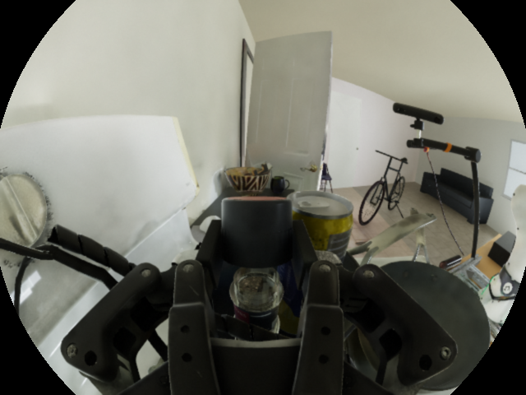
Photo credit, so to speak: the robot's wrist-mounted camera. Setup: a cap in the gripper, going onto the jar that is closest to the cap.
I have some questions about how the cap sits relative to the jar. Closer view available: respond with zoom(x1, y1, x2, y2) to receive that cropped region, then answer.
zoom(160, 160, 350, 350)
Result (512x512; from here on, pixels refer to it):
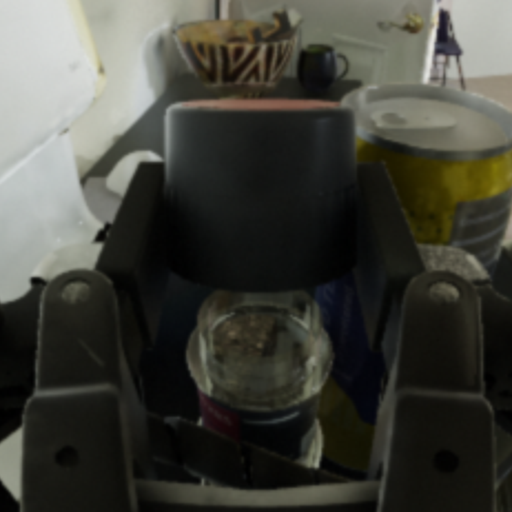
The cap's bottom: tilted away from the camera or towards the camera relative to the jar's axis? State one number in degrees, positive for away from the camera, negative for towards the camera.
-17
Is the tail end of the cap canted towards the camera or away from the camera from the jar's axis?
Away
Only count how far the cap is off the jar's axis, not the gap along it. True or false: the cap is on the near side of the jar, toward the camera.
True
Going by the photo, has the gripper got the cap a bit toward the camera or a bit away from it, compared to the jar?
A bit toward the camera, 5.8 mm.
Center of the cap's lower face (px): [261, 253]
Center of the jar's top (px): [260, 317]
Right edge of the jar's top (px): [323, 317]
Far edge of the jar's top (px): [260, 278]
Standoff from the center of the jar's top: 26.4 mm
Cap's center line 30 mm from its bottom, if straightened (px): [262, 131]
